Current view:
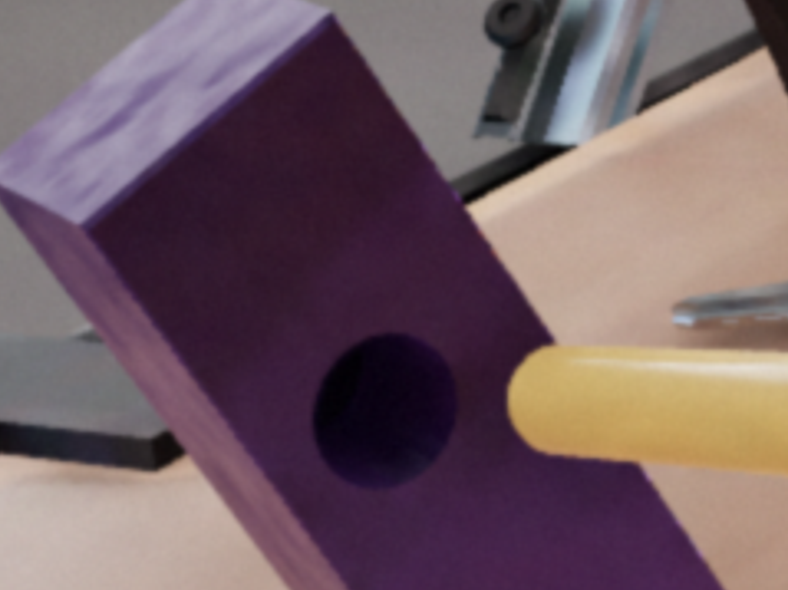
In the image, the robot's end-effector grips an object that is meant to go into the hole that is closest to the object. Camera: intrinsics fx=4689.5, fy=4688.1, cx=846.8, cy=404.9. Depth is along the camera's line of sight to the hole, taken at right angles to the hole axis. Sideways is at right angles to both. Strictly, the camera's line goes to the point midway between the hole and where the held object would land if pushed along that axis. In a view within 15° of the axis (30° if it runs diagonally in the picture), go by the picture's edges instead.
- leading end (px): [545, 398]
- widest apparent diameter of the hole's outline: 162 px
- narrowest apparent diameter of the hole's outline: 139 px
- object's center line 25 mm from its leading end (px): [729, 410]
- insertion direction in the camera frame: [-0.53, -0.23, 0.81]
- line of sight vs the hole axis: 31°
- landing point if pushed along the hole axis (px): [438, 346]
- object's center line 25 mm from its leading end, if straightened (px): [698, 473]

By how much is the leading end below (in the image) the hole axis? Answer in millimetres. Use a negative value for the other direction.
-7.0

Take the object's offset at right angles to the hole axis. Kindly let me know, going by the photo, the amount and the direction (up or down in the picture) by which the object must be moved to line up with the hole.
Down, 7.0 mm

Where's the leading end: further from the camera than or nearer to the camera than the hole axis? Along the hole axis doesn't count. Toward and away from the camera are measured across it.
further

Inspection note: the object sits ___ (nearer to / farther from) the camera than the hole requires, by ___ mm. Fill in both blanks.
Farther from, 1.8 mm

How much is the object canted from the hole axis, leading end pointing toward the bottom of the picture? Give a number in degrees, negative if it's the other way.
13

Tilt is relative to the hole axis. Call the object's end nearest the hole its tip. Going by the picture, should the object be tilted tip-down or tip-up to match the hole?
tip-up
